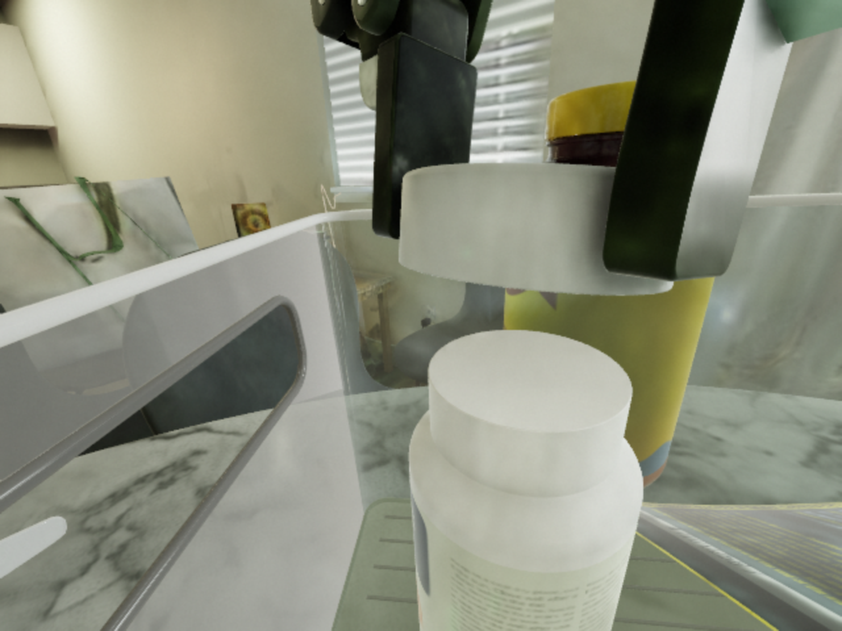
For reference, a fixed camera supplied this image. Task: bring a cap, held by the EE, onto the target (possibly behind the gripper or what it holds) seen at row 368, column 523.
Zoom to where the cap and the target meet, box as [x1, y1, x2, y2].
[260, 120, 750, 610]
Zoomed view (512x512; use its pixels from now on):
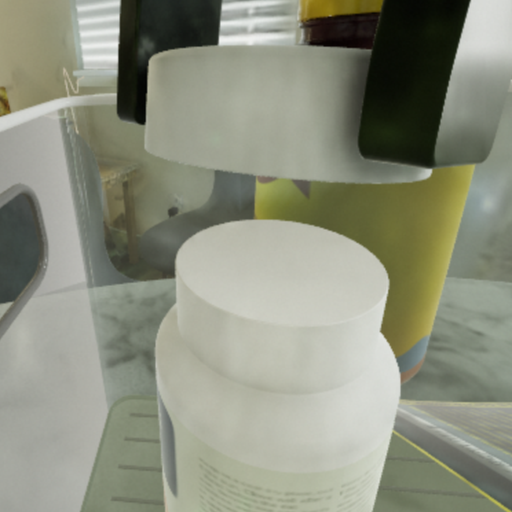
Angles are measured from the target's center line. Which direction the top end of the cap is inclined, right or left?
It is inclined to the right.
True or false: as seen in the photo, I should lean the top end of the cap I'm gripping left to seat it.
True
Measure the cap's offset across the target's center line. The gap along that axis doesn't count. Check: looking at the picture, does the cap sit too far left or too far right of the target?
Too far left
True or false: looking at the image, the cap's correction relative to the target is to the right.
True
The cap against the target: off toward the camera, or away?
toward the camera
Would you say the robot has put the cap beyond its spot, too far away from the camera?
No
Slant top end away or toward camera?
toward
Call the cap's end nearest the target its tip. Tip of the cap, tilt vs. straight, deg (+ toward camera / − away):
8°
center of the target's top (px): [274, 259]
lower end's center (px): [275, 156]
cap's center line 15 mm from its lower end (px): [287, 69]
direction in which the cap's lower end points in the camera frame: [-0.06, 0.96, 0.26]
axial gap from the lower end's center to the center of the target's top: 22.2 mm
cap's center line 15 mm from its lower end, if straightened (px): [280, 68]
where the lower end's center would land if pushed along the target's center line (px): [268, 263]
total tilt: 9 deg
